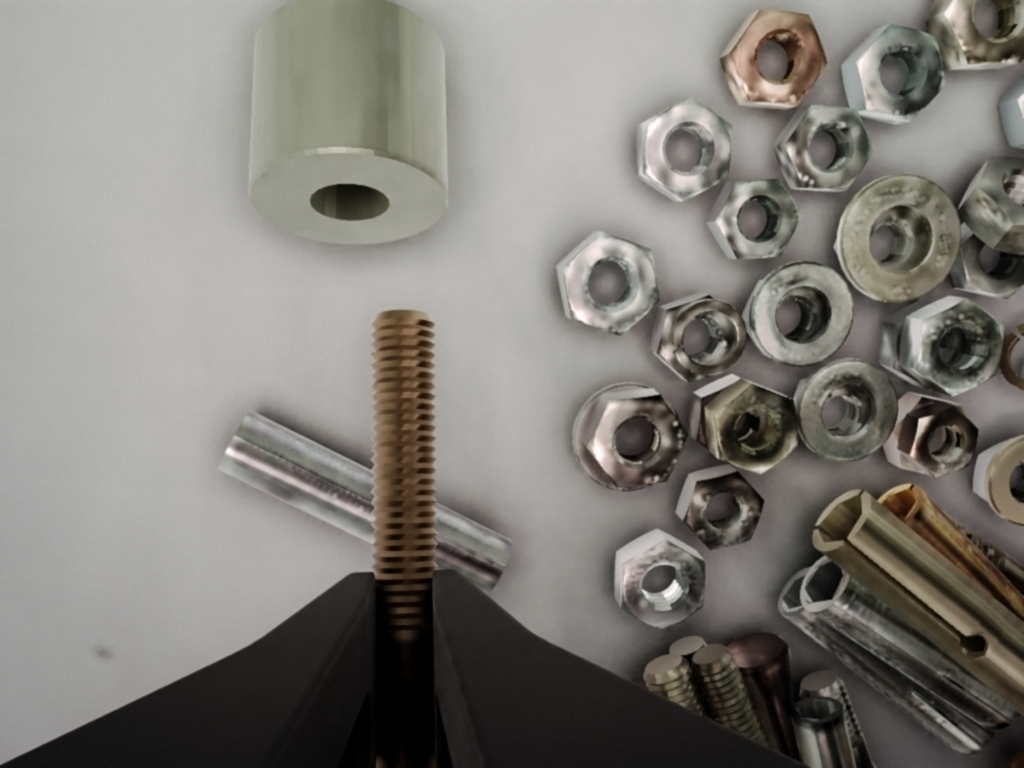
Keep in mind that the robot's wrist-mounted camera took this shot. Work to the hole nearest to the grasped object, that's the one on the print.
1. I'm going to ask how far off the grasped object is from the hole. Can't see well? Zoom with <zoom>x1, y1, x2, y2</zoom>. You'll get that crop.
<zoom>160, 60, 690, 590</zoom>
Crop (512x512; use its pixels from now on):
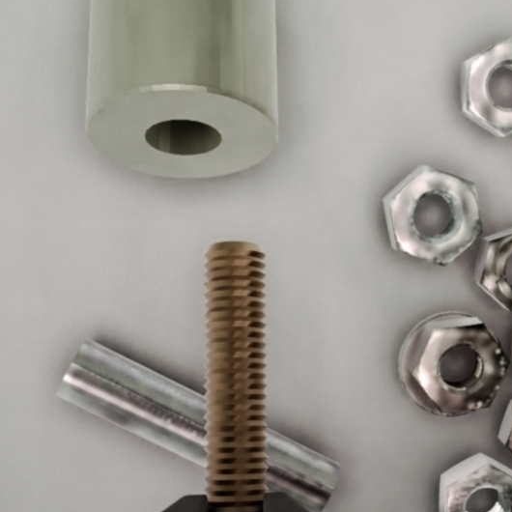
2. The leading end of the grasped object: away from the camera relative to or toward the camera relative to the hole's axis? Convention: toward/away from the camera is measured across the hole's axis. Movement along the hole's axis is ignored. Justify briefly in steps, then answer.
Leading end at (234, 246), hole at (183, 138)
Gap along the axis ≈ 16.7 mm
Pushed straight in, it lands at (233, 127)
Its miss has a component of 12.2 px toward the camera
Scale that way ≈ 3.61 px/mm
Offset = 12.2 / 3.61 = 3.4 mm
Final answer: toward
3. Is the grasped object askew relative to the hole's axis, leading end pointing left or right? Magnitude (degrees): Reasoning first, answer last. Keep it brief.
Leading end at (234, 246)
20 mm back along its center line: (235, 406)
If it were straight, that would be at (236, 403)
The difference has a component of 0.5 px right
At about 8.34 px/mm, that's 0.5 / 8.34 = 0.1 mm
Its back end leans asin(0.1 / 20) = 0° that way
Final answer: 0 degrees
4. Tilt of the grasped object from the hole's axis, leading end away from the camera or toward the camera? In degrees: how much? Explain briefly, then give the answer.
If it were straight, the grasped object would be seen about 69° from end-on
It's seen about 77° from end-on
Its back end leans 77 - 69 = 8° away from the camera, so its leading end points toward the camera
Final answer: 8 degrees toward
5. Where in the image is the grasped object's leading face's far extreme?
(233, 253)
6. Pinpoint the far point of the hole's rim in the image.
(184, 155)
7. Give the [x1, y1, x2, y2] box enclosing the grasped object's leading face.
[203, 239, 265, 253]
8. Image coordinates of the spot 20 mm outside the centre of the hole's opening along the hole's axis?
(182, 280)
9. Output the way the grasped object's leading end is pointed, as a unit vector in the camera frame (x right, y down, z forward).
[-0.03, -0.99, 0.15]
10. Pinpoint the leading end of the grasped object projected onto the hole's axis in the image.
(182, 255)
